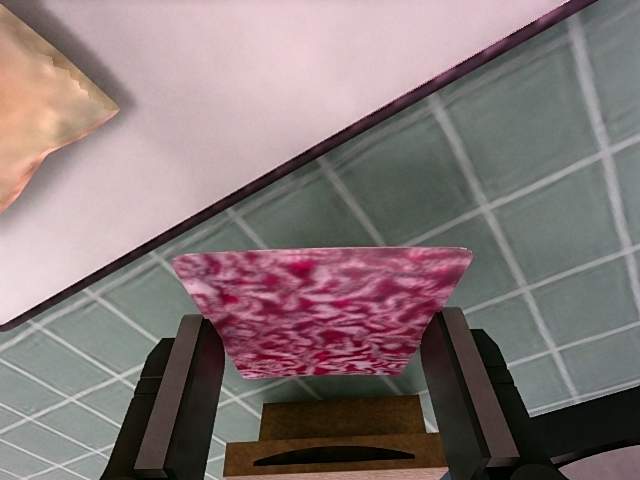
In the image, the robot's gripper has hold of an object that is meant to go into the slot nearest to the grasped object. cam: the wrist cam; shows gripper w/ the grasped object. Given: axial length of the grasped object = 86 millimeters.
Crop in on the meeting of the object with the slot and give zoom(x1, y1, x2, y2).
zoom(150, 100, 530, 480)
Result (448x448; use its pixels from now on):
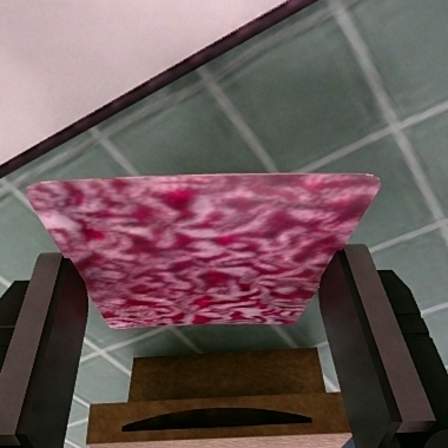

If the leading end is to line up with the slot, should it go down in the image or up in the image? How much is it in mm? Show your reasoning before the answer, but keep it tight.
Leading end at (203, 325), slot at (215, 417)
Gap along the axis ≈ 24.8 mm
Pushed straight in, it lands at (211, 348)
Its miss has a component of 68.7 px up in the image
Scale that way ≈ 3.21 px/mm
Offset = 68.7 / 3.21 = 21.4 mm
Answer: 21.4 mm down

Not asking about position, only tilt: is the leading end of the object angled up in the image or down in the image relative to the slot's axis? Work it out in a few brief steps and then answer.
Leading end at (203, 325)
50 mm back along its center line: (203, 264)
If it were straight, that would be at (177, 250)
The difference has a component of 14.5 px down in the image
At about 4.16 px/mm, that's 14.5 / 4.16 = 3.5 mm
Its back end leans asin(3.5 / 50) = 4° that way, so its leading end points up in the image
Answer: up

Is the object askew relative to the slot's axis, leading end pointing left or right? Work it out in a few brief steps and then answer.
Leading end at (203, 325)
50 mm back along its center line: (203, 264)
If it were straight, that would be at (177, 250)
The difference has a component of 25.7 px right
At about 4.51 px/mm, that's 25.7 / 4.51 = 5.7 mm
Its back end leans asin(5.7 / 50) = 7° that way, so its leading end points left
Answer: left
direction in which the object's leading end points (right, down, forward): [0.00, 0.55, 0.83]
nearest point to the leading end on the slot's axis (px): (206, 401)
